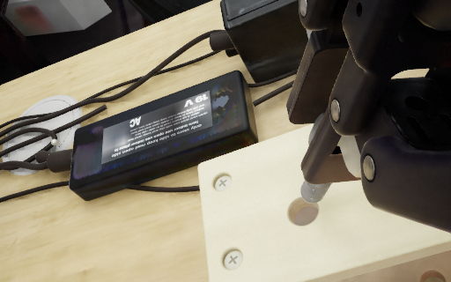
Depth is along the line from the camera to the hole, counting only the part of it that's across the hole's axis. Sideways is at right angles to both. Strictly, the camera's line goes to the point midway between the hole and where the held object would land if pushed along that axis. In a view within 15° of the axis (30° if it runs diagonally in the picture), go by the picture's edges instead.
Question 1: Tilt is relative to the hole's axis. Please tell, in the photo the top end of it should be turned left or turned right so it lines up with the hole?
left

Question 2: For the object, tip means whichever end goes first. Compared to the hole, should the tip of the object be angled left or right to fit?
Right.

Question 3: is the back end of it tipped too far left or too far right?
right

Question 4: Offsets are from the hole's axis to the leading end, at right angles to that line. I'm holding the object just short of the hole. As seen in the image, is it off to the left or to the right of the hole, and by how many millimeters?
To the right, 5.2 mm

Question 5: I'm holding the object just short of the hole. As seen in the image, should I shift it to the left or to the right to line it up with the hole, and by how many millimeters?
To the left, 5.2 mm

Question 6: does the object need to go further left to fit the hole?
yes

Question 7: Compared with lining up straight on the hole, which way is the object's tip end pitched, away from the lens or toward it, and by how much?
Away from the lens, 18.3°
